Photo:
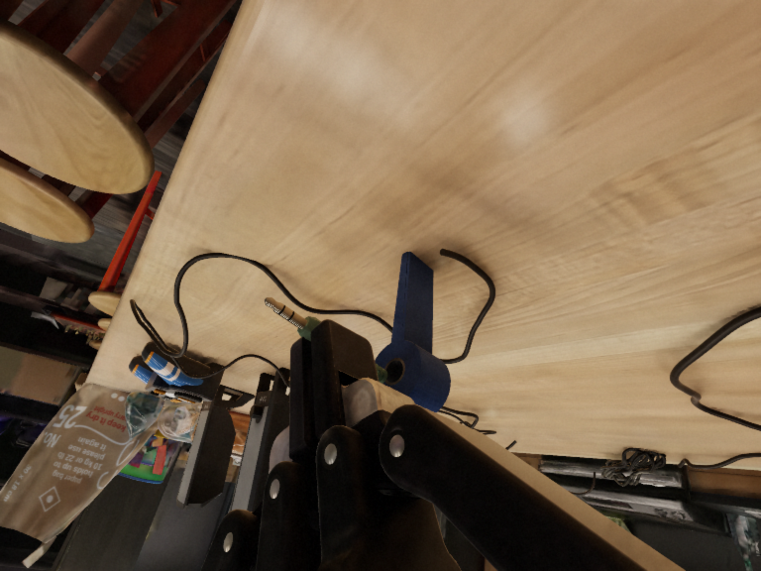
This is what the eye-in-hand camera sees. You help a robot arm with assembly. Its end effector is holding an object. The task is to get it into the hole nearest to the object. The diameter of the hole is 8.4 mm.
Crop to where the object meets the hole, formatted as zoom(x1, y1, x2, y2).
zoom(350, 320, 450, 420)
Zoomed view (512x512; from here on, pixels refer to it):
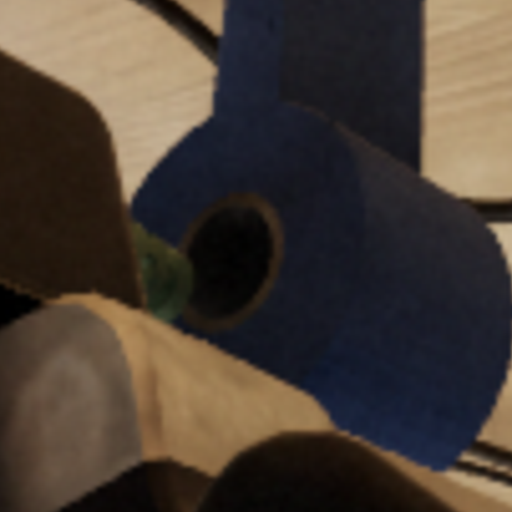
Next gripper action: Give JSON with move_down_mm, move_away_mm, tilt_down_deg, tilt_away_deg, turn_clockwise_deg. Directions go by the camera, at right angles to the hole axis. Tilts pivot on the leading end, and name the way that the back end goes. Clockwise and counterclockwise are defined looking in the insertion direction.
{"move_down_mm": -3.9, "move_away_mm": -1.7, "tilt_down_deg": 6, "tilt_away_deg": -8, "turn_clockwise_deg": 0}
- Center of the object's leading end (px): [166, 293]
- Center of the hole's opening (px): [226, 261]
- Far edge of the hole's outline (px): [189, 243]
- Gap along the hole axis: 2 mm
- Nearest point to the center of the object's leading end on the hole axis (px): [204, 250]
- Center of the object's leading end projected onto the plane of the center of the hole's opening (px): [188, 304]
